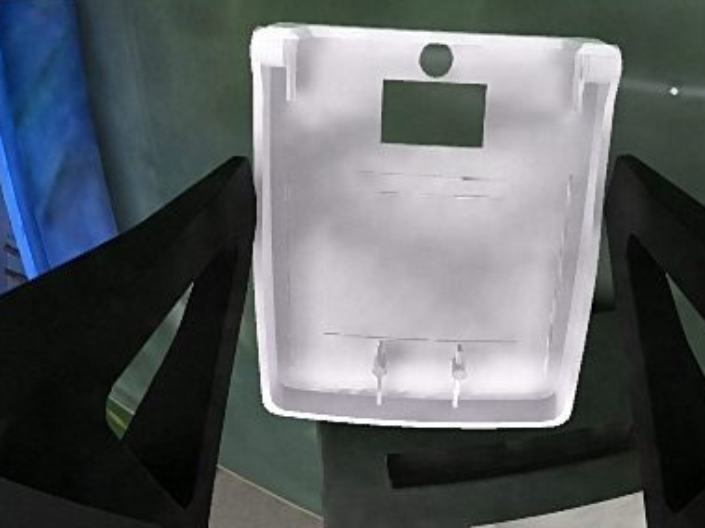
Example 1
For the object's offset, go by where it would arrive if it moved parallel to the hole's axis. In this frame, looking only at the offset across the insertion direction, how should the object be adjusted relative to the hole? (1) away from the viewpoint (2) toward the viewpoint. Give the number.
1
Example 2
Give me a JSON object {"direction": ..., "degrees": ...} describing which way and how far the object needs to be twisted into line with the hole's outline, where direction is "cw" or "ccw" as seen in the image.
{"direction": "ccw", "degrees": 10}
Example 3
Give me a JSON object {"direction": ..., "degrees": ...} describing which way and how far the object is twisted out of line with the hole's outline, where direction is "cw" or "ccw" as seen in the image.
{"direction": "cw", "degrees": 10}
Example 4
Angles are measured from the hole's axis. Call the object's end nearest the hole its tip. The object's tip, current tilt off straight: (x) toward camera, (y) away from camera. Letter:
x
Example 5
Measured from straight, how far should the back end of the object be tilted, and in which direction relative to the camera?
6°, toward the camera
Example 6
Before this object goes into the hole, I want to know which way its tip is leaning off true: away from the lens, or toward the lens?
Toward the lens
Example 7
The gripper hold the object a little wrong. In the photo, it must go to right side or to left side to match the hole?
Right side
